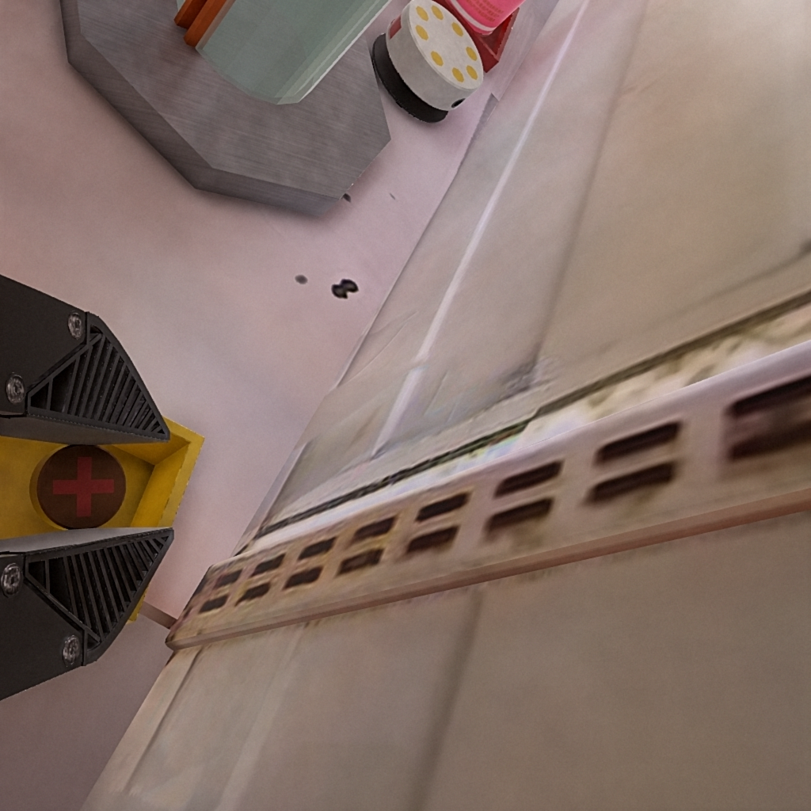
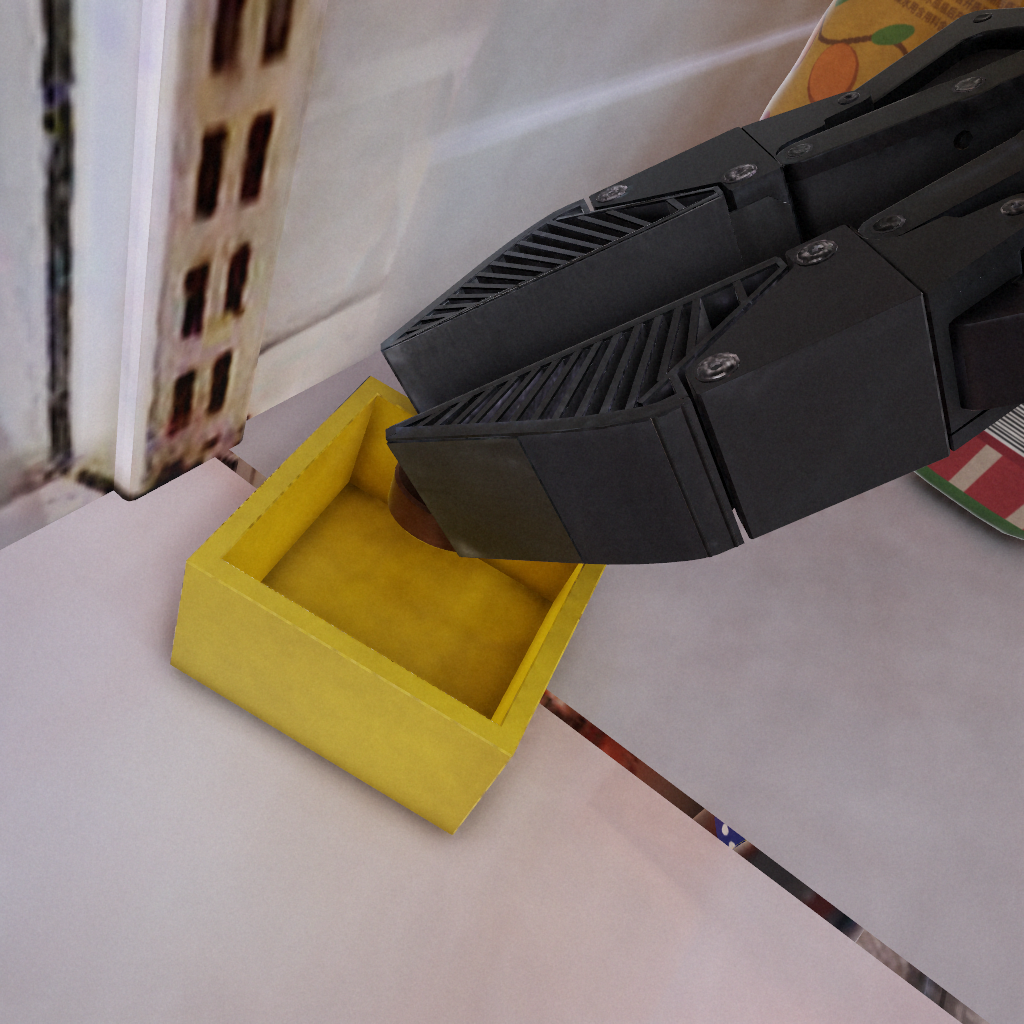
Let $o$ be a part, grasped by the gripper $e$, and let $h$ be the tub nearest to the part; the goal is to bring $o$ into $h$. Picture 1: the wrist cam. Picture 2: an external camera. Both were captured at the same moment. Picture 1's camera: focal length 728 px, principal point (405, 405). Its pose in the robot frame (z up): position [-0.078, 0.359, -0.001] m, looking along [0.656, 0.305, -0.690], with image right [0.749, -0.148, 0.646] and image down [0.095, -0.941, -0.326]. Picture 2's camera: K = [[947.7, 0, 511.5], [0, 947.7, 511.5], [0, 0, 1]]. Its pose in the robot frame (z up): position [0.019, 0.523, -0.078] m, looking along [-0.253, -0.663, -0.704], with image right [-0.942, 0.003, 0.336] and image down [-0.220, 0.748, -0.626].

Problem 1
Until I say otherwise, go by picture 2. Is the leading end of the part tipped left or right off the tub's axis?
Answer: right
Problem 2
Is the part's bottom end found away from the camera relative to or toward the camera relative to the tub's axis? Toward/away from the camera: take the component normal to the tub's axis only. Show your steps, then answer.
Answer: Picture 2: leading end at (450, 513), tub at (432, 540)
Picture 1: leading end at (74, 487), tub at (76, 479)
Let g be the gap along the axis, d the offset away from picture 2's camera, and s the offset to the right in picture 2
s ≈ 1.0 mm
In picture 2 it looks 5.6 mm out along the axis: 0.66 g + 0.75 d = 5.6
In picture 1 it looks -1.6 mm out along the axis: 0.39 g - 0.77 d - 0.51 s = -1.6
Solving: g = 4.4 mm, d = 3.6 mm
Final answer: away
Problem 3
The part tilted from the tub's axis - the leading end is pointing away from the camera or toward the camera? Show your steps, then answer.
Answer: Leading end at (450, 513)
10 mm back along its center line: (464, 468)
If it were straight, that would be at (467, 477)
The difference has a component of 8.1 px away from the camera
At about 4.03 px/mm, that's 8.1 / 4.03 = 2.0 mm
Its rear end leans asin(2.0 / 10) = 12° that way, so its leading end points toward the camera
Final answer: toward
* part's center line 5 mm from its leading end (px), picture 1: (81, 486)
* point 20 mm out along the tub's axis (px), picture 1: (102, 460)
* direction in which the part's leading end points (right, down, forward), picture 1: [-0.69, 0.11, 0.71]
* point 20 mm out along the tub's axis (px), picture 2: (465, 466)
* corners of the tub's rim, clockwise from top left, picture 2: (377, 393), (603, 526), (500, 725), (220, 557)
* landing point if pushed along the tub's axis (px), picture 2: (443, 528)
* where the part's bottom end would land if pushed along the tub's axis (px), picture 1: (69, 491)
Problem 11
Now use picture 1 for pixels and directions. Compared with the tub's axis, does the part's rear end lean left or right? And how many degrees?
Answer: right, 5°
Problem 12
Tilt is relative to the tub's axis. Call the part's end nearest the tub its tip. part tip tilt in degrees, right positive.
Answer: -5
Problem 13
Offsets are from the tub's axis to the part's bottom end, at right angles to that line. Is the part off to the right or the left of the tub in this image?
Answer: The left
